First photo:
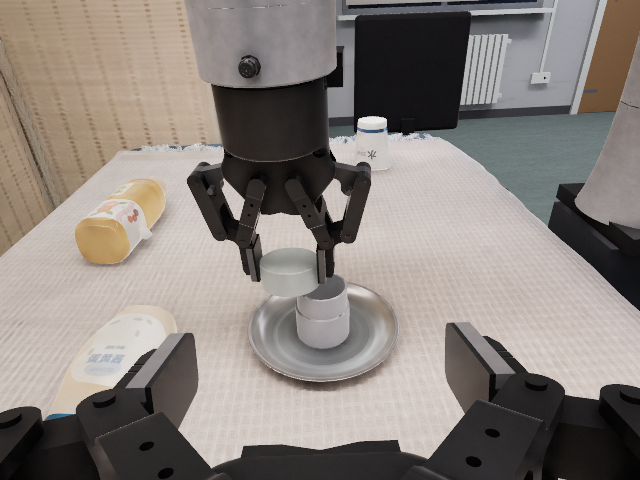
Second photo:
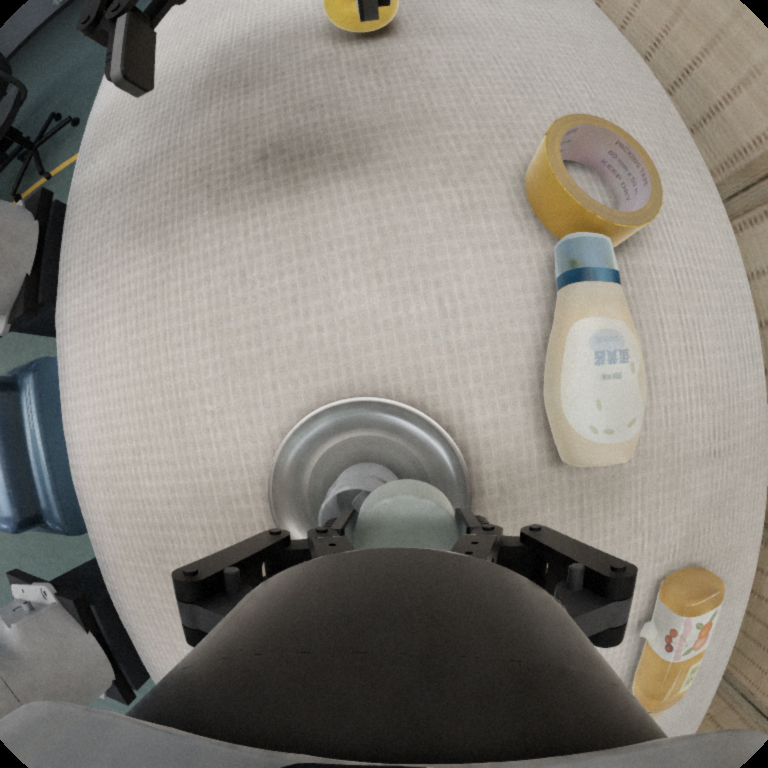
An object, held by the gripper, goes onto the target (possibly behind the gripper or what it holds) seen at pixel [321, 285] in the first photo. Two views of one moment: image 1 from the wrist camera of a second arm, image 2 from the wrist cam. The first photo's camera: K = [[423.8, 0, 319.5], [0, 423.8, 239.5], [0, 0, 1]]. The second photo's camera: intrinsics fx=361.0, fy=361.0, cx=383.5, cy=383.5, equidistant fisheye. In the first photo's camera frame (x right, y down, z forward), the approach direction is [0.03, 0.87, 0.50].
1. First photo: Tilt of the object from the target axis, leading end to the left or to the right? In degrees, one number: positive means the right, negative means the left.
-1
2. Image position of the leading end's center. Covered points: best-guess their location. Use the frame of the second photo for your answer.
(406, 523)
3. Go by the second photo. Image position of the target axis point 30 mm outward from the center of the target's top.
(348, 546)
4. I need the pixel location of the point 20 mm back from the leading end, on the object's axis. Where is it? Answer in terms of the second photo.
(406, 542)
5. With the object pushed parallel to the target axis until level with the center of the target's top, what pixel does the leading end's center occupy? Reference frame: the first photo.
(291, 285)
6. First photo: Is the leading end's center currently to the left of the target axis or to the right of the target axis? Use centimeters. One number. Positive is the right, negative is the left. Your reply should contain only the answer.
-2.69
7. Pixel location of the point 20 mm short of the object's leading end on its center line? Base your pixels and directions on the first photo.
(289, 261)
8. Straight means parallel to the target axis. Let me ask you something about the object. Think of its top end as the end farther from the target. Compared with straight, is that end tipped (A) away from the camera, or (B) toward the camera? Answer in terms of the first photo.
A
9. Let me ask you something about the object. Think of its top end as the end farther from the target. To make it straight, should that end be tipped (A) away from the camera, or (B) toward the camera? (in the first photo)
B
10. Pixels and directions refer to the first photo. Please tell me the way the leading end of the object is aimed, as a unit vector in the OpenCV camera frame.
[0.02, 0.92, 0.40]
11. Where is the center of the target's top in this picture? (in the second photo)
(357, 524)
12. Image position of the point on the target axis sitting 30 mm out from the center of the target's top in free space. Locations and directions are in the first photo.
(320, 256)
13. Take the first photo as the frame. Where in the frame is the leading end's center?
(290, 282)
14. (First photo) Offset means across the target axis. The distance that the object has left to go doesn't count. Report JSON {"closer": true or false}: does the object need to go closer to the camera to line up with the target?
{"closer": true}
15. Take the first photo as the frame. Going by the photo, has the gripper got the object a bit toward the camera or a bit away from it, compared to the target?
A bit away from the camera, 2.1 mm.
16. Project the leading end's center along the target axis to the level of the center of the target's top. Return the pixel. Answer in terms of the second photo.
(406, 520)
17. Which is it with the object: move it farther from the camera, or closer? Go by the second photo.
Move it farther from the camera, 8.2 mm.
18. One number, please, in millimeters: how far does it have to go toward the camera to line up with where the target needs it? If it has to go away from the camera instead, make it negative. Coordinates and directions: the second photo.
-8.2 mm
